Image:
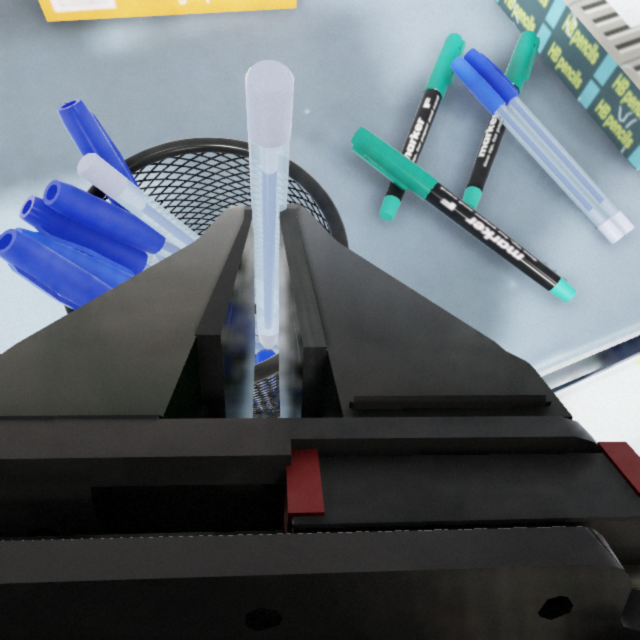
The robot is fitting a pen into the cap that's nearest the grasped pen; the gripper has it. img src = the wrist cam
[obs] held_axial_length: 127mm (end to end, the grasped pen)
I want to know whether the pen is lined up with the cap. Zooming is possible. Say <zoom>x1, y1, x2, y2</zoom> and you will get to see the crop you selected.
<zoom>220, 300, 320, 400</zoom>
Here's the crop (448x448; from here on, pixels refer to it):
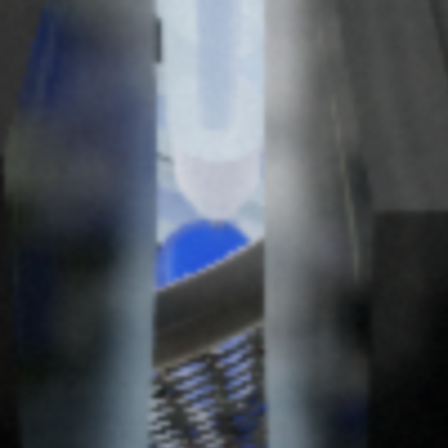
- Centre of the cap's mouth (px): (207, 268)
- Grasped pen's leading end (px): (217, 227)
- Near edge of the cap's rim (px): (207, 309)
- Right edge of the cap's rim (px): (250, 267)
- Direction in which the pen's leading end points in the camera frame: [-0.09, 0.38, 0.92]
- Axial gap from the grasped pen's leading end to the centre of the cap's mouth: 19.1 mm
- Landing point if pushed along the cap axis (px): (218, 298)
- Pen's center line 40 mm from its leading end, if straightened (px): (215, 26)
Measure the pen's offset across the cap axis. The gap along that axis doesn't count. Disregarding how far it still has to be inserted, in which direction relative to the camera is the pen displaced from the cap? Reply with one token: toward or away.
toward
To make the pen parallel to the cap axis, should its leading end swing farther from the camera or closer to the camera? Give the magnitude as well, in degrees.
Closer, 0.2°
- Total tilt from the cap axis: 0.4°
